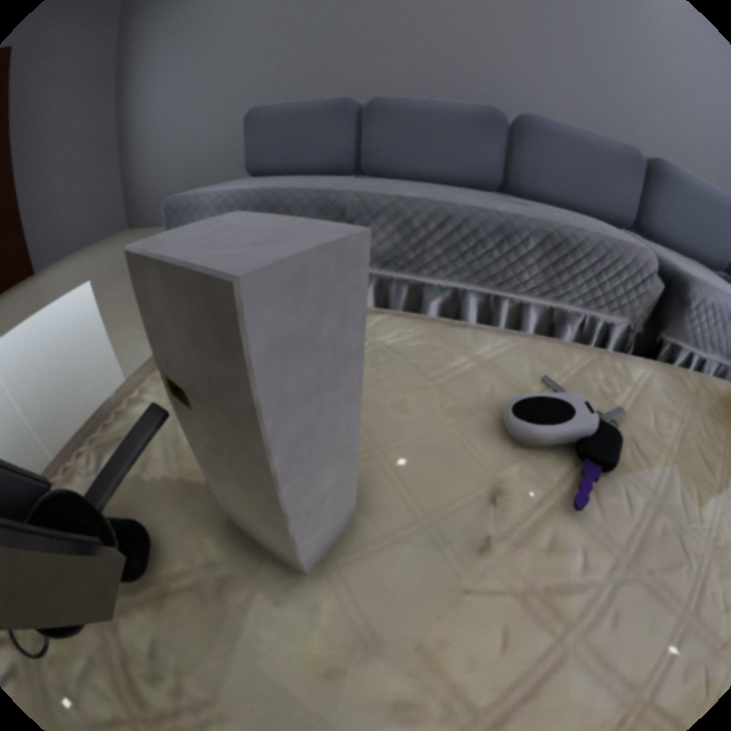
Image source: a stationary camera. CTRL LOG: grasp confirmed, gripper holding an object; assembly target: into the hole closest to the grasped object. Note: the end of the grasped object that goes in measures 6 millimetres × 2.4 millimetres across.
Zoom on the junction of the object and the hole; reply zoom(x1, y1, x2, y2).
zoom(50, 310, 220, 480)
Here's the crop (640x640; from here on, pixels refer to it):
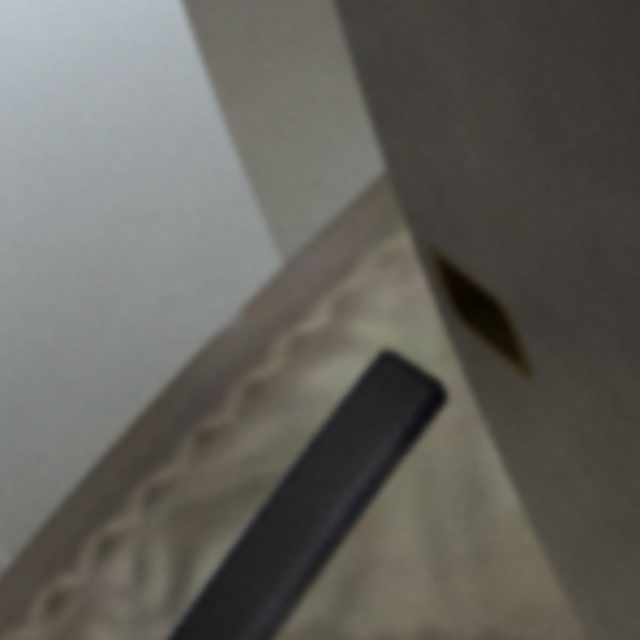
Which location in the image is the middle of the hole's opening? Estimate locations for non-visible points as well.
(479, 311)
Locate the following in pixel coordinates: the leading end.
(418, 369)
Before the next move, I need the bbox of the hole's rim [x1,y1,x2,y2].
[438, 258, 522, 365]
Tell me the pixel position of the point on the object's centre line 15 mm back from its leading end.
(286, 546)
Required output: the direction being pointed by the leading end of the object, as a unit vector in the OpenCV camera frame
[0.36, -0.69, 0.63]
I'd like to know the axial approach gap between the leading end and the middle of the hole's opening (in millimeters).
4 mm
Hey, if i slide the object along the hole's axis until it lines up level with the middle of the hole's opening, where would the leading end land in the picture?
(468, 335)
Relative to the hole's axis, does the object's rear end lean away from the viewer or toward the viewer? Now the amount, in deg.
toward, 1 degree
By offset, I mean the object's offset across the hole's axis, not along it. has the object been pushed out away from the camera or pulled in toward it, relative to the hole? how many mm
pushed out away from the camera, 6 mm
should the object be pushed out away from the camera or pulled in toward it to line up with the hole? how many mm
pulled in toward the camera, 6 mm
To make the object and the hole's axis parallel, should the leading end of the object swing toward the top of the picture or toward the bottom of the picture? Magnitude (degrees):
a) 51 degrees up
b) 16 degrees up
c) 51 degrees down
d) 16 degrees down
d
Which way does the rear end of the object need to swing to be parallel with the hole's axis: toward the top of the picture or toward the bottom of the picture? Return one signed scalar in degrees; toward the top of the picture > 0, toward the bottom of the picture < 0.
16
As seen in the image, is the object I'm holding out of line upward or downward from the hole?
downward
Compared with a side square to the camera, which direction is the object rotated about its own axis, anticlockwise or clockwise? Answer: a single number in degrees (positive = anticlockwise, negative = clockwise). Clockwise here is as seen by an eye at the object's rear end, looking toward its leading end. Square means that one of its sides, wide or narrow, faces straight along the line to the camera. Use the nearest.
35
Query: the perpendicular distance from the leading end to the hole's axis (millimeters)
6 mm
